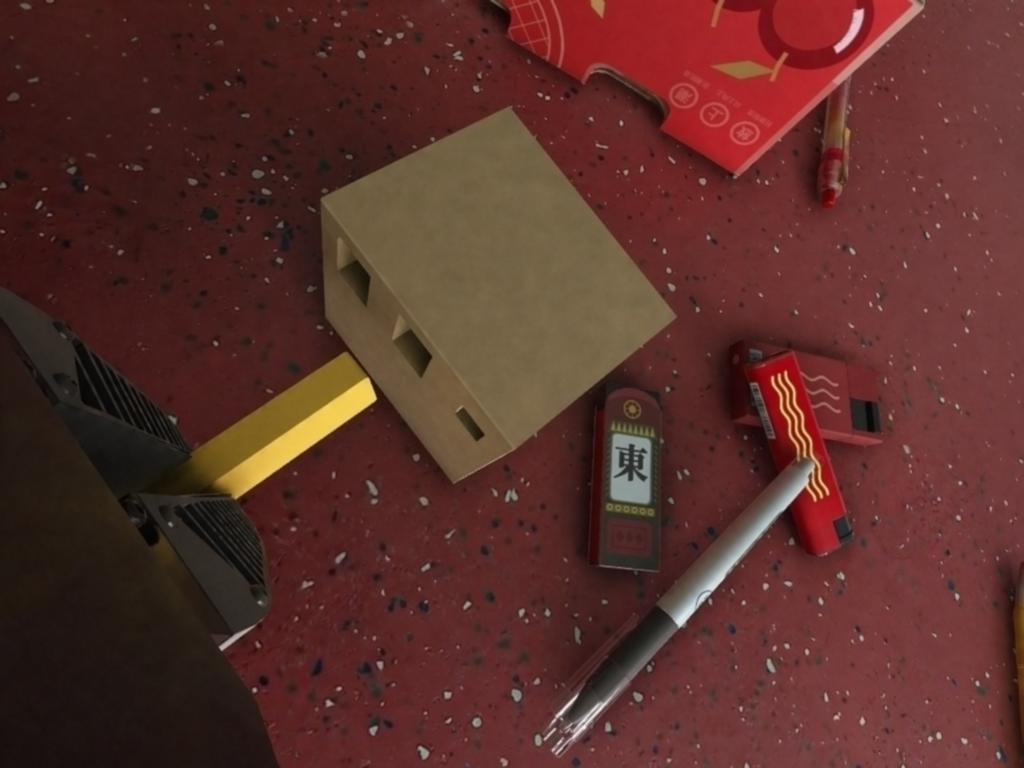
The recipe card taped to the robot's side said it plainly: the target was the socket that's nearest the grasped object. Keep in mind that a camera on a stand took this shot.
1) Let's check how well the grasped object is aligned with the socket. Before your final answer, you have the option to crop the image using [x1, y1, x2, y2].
[120, 160, 530, 570]
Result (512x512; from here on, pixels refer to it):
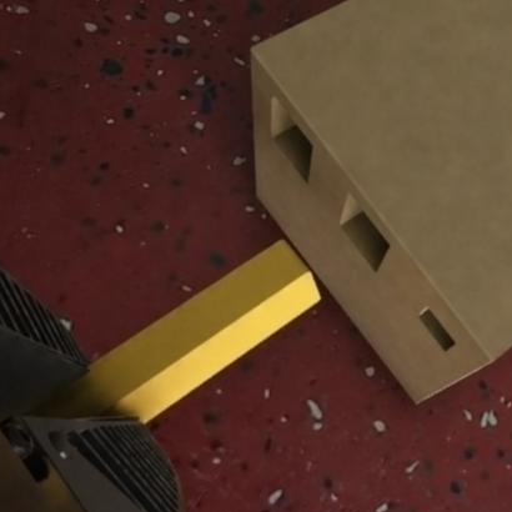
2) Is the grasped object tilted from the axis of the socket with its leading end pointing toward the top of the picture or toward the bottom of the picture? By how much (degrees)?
up, 1°
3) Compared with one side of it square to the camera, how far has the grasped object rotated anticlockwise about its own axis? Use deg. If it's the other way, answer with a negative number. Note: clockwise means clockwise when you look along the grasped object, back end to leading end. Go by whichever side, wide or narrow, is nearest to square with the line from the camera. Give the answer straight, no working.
25
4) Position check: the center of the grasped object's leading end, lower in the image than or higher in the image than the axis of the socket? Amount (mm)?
higher, 0.7 mm
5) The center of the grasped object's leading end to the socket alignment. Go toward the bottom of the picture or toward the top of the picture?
down
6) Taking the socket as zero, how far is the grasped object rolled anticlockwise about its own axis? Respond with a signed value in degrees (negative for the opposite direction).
13
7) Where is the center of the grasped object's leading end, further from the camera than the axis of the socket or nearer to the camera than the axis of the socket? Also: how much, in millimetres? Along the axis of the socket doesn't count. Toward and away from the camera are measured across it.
nearer, 1.6 mm
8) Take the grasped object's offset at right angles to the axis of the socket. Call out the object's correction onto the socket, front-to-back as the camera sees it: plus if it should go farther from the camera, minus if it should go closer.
+1.6 mm
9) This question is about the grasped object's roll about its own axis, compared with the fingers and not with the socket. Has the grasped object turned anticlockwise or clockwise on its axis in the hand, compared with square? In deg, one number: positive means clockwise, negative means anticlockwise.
-13
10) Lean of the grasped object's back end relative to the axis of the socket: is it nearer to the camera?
no
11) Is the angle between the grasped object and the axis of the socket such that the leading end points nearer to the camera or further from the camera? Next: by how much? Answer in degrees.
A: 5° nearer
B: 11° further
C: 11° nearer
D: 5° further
A
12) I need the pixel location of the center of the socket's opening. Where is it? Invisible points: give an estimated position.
[363, 234]
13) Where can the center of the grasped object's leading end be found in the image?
[303, 269]
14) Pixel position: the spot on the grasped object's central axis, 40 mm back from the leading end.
[111, 400]
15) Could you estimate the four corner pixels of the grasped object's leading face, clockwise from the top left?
[283, 237], [310, 270], [321, 299], [296, 269]
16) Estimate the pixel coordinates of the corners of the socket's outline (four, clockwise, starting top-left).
[348, 191], [390, 245], [376, 273], [339, 225]
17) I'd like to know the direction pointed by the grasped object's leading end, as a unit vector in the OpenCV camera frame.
[0.76, -0.58, 0.31]
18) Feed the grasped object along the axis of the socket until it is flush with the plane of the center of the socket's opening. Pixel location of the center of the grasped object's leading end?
[363, 230]
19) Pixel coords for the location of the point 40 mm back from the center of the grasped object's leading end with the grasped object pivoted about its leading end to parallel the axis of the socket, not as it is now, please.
[106, 397]
